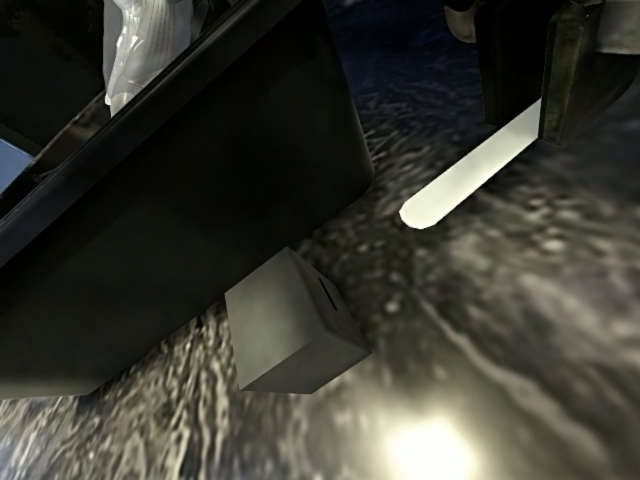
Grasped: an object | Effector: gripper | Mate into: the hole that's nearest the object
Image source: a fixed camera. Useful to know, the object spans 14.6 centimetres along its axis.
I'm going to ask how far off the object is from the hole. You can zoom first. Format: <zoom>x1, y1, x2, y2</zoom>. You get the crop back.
<zoom>210, 50, 580, 420</zoom>
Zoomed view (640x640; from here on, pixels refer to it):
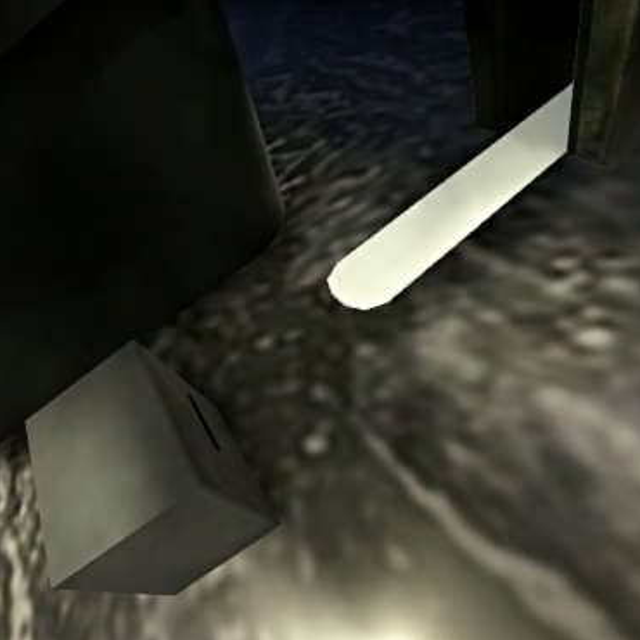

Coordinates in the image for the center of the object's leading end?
(339, 300)

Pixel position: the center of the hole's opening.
(202, 420)

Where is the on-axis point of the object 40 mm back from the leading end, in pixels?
(515, 153)

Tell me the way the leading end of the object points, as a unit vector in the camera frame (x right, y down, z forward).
[-0.76, 0.65, 0.03]

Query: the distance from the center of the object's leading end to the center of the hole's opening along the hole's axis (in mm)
33 mm

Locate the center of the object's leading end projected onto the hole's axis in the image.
(350, 314)

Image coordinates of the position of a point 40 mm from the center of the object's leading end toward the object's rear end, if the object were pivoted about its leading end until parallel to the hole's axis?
(537, 156)

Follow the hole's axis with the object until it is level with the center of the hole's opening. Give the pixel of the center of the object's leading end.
(192, 406)

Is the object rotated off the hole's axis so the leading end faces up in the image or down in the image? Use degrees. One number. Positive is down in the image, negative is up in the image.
4

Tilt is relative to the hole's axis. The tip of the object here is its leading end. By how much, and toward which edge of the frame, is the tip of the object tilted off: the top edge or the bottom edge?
4° toward the bottom edge

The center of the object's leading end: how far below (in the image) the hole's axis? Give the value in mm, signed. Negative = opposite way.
-3

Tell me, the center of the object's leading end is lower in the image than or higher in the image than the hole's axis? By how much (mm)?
Higher, 3 mm

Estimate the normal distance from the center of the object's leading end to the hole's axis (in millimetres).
3 mm
